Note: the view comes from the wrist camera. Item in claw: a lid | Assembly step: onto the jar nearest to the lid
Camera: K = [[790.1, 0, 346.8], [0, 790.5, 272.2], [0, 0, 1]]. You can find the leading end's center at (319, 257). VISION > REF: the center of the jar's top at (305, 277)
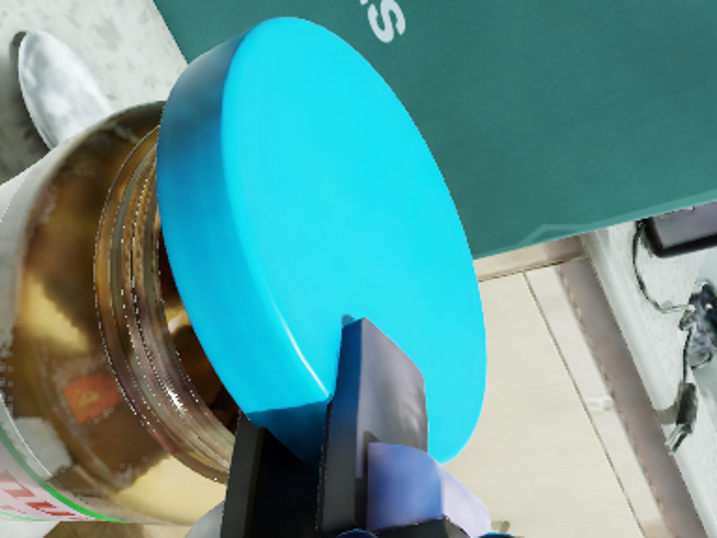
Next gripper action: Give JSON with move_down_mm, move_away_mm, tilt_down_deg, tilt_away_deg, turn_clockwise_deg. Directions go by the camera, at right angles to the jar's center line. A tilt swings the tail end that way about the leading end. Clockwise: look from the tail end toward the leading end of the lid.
{"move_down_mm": 3.6, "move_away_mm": 6.6, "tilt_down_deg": 5, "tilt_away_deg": -11, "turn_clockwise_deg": 0}

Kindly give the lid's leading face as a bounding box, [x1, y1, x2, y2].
[154, 48, 429, 484]

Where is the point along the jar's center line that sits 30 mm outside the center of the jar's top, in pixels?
(410, 249)

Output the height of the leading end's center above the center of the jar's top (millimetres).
11.5

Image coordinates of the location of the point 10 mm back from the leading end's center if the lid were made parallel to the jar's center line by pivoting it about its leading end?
(354, 246)

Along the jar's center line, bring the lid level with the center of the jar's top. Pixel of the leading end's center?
(282, 267)

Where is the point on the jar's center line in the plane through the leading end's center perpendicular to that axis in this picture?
(343, 267)
